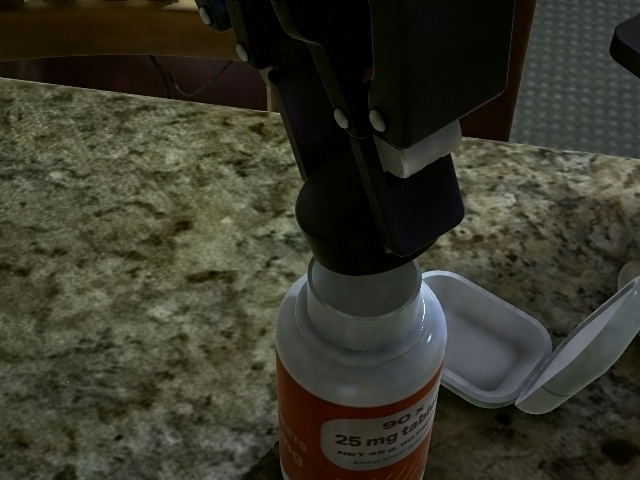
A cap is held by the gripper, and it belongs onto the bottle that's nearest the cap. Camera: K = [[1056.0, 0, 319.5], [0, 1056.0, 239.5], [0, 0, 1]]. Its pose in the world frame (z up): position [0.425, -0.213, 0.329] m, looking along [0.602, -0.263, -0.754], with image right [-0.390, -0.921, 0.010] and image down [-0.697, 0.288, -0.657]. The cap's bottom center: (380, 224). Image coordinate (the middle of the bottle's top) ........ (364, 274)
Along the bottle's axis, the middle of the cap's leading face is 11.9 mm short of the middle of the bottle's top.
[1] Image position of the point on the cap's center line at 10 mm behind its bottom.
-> (368, 197)

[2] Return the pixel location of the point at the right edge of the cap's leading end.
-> (451, 209)

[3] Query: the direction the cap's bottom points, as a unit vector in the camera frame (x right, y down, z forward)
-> [0.34, 0.72, 0.61]

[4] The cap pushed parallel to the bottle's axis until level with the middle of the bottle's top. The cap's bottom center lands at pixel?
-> (377, 252)

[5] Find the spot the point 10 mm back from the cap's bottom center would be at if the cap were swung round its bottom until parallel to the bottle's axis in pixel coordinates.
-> (382, 199)

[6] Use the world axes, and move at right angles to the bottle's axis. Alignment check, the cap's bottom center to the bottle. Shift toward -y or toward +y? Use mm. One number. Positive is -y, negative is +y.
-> -6.8

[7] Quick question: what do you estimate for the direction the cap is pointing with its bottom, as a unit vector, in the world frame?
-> [-0.27, -0.27, -0.93]

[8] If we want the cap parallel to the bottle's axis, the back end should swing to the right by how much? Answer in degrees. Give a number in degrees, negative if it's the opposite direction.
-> +21

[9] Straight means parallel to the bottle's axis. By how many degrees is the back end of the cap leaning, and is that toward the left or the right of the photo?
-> 21°, toward the left.

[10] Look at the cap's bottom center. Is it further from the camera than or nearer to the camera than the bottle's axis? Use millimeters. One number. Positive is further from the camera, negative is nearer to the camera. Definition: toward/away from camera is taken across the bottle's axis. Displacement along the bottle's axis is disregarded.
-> +8.2

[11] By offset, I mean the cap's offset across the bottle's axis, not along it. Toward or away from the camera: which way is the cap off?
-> Away from the camera

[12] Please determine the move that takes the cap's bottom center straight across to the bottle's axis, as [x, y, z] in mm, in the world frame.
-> [-5.7, 6.8, 0.0]

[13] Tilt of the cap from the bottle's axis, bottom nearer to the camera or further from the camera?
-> nearer
